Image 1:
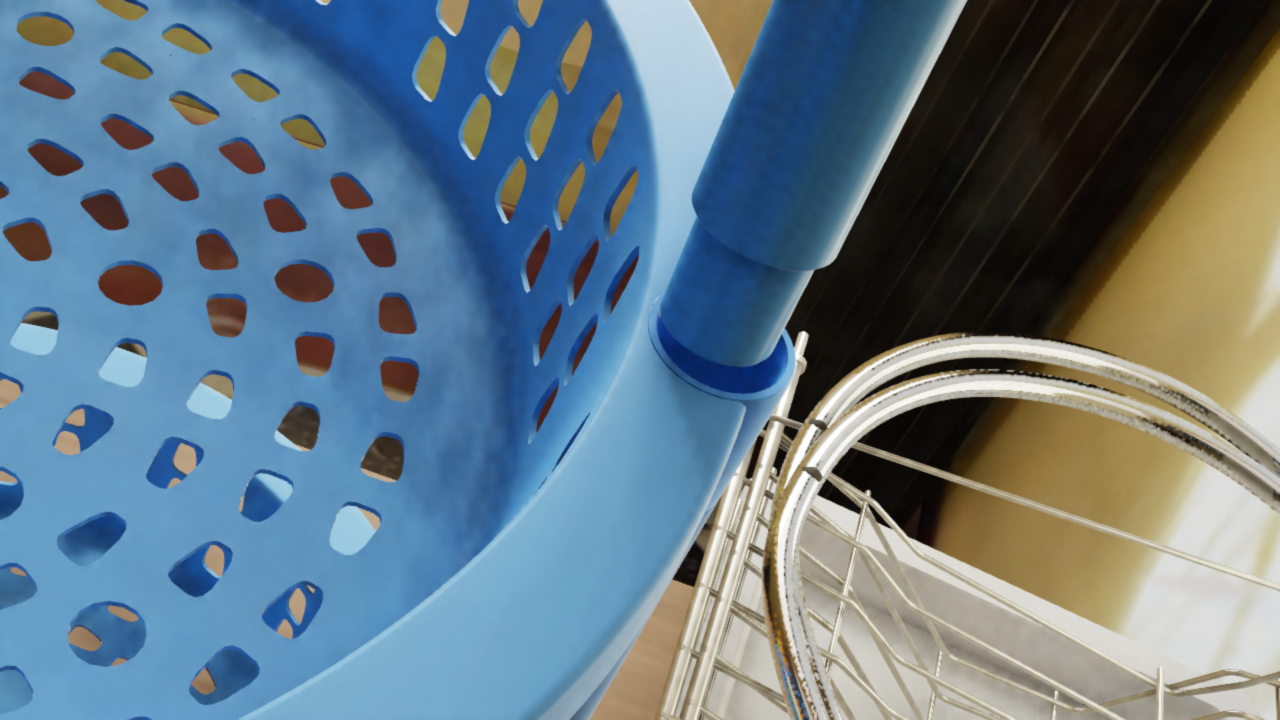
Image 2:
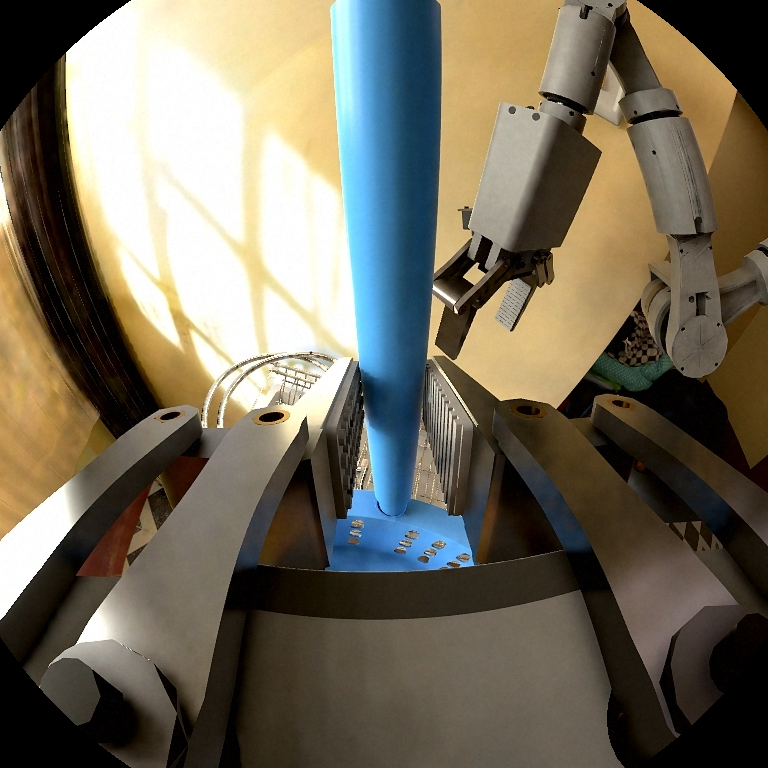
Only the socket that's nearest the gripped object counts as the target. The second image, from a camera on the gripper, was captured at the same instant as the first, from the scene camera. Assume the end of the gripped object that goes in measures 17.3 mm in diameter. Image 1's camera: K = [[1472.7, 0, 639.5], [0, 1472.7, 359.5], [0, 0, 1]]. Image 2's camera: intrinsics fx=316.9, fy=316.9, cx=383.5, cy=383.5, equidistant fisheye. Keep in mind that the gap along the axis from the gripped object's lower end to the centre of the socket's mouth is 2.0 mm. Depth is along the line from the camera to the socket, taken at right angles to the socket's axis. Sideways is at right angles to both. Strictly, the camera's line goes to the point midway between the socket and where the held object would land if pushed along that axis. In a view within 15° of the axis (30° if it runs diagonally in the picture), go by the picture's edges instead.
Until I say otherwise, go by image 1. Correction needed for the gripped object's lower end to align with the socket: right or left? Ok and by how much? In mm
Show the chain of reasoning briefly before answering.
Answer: Bottom at [715, 328], socket at [722, 339]
Gap along the axis ≈ 2.0 mm
Pushed straight in, it lands at [711, 337]
Its miss has a component of 11.2 px left
Scale that way ≈ 7.03 px/mm
Offset = 11.2 / 7.03 = 1.6 mm
Answer: 1.6 mm right
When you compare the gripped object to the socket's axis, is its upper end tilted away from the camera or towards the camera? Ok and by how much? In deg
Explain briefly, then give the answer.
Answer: Bottom at [715, 328]
30 mm back along its center line: [798, 150]
If it were straight, that would be at [795, 172]
The difference has a component of 23.9 px away from the camera
At about 4.51 px/mm, that's 23.9 / 4.51 = 5.3 mm
Its upper end leans asin(5.3 / 30) = 10° that way, so its bottom points towards the camera
Answer: 10° away
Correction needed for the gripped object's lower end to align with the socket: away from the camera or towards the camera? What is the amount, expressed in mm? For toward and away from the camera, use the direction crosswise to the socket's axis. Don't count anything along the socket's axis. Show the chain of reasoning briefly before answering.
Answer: Image 1: bottom at [715, 328], socket at [722, 339]
Image 2: bottom at [393, 503], socket at [392, 501]
Let g be the gap along the axis, d the offset away from image 1's camera, and s the offset to the right in image 1
s ≈ -1.6 mm
In image 1 it looks 0.9 mm out along the axis: 0.74 g + 0.67 d = 0.9
In image 2 it looks 1.1 mm across the axis (right is positive): -0.99 d - 0.11 s = 1.1
Solving: g = 2.1 mm, d = -0.9 mm
Answer: 0.9 mm away
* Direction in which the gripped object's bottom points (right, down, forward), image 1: [-0.33, 0.76, 0.56]
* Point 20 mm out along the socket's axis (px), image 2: [398, 489]
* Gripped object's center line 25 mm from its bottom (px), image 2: [393, 486]
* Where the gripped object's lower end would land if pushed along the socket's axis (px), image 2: [392, 504]
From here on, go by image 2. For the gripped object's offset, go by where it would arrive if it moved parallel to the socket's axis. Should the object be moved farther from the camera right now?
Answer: Yes
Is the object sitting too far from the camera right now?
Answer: No
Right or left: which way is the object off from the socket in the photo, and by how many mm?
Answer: Right, 1.1 mm
